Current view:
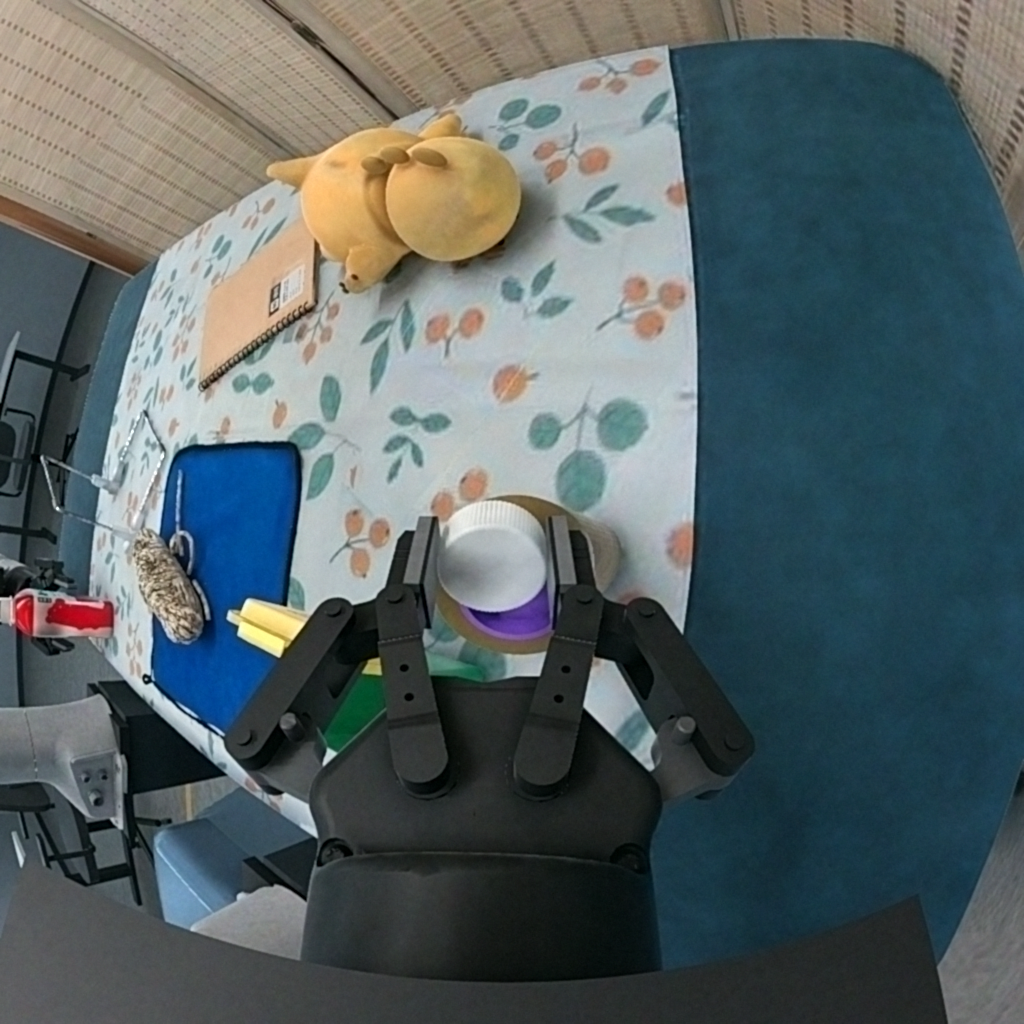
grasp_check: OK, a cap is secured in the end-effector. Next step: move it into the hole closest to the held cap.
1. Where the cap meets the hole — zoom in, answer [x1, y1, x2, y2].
[270, 310, 630, 670]
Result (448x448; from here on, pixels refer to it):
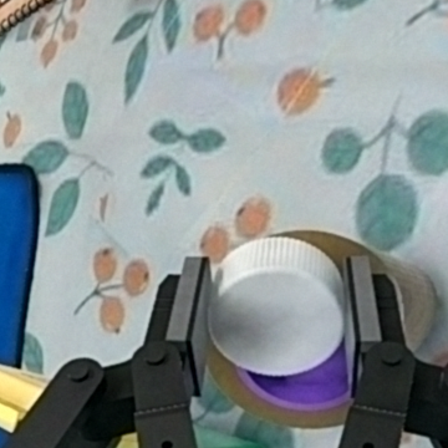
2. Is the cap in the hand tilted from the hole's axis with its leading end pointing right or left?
left
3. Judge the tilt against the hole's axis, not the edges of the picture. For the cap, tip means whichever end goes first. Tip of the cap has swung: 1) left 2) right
1
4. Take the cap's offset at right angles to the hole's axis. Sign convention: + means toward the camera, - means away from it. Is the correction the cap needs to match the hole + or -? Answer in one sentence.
The correction is -.
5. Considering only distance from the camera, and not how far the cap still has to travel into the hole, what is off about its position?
It is too close to the camera
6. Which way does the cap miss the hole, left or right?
left
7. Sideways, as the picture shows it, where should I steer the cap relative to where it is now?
Further right
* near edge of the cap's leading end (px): [287, 237]
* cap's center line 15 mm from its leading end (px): [276, 323]
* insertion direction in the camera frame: [0.10, -0.51, 0.85]
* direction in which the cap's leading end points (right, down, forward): [0.00, -0.53, 0.85]
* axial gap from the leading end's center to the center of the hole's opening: 2 mm
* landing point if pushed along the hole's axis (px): [279, 288]
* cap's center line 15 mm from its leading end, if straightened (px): [271, 322]
